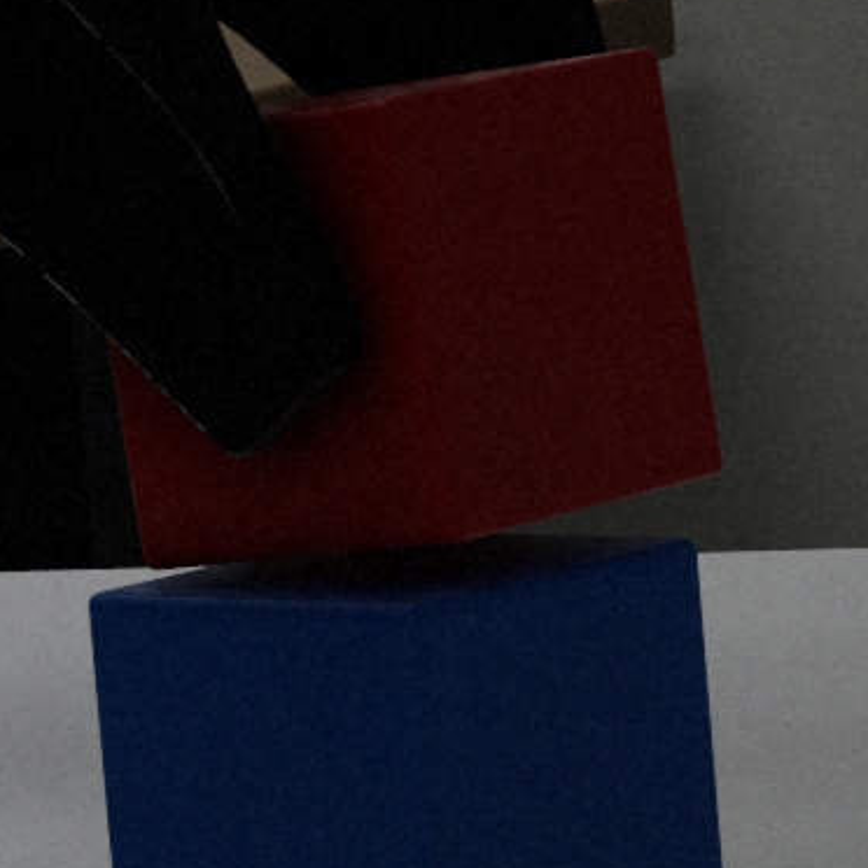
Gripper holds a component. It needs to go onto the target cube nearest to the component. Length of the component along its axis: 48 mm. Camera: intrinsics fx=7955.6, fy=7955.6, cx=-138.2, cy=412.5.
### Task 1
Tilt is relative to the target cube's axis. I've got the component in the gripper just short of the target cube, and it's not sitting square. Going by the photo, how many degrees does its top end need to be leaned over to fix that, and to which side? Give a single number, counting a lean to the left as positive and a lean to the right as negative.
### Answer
-4°
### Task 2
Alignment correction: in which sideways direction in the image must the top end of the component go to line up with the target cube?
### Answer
Right
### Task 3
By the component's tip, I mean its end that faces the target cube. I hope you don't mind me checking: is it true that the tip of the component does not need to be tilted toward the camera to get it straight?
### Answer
Yes
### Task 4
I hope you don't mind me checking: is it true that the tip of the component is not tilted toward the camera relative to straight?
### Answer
No
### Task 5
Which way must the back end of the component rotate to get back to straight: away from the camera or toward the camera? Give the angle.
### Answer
Toward the camera, 3°
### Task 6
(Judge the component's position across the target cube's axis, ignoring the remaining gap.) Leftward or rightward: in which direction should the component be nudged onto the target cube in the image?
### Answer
Leftward
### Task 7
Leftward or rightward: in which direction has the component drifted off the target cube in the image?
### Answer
Rightward
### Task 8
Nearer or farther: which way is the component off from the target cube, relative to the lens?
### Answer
Farther
